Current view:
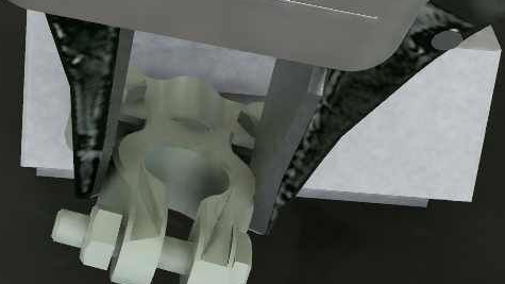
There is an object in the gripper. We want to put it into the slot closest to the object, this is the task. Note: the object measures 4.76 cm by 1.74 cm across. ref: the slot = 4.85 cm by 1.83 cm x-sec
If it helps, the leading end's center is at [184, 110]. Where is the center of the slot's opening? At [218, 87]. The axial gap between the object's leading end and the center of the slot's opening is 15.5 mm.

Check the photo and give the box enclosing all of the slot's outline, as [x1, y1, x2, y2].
[105, 40, 332, 133]

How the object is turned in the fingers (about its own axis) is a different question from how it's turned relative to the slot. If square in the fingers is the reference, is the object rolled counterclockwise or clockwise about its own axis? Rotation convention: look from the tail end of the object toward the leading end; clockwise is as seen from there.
Clockwise

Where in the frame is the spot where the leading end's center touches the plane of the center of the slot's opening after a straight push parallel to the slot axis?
[185, 79]

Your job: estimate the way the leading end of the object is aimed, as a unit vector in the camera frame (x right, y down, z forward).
[-0.03, -0.46, 0.89]

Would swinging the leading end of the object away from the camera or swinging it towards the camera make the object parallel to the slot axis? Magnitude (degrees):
1 deg away

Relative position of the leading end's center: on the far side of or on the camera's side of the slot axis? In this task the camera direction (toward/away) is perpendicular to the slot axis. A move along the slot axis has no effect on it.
Camera's side

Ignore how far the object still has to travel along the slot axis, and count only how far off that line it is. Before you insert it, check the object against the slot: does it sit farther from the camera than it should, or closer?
Closer

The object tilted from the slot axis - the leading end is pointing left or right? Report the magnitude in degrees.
1 deg right

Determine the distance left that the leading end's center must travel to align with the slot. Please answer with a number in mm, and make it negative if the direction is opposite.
-7.2

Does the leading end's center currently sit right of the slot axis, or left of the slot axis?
Left

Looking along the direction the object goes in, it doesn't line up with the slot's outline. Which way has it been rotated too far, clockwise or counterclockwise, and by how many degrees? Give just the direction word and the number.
clockwise 12

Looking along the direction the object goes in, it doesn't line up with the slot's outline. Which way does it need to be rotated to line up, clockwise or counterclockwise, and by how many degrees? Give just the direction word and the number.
counterclockwise 12

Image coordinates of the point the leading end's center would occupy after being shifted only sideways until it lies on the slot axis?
[218, 119]

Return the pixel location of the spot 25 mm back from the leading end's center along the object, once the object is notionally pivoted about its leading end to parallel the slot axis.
[182, 167]

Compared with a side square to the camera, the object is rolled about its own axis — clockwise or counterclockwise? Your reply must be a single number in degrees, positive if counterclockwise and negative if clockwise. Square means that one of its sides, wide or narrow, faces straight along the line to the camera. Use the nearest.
-13
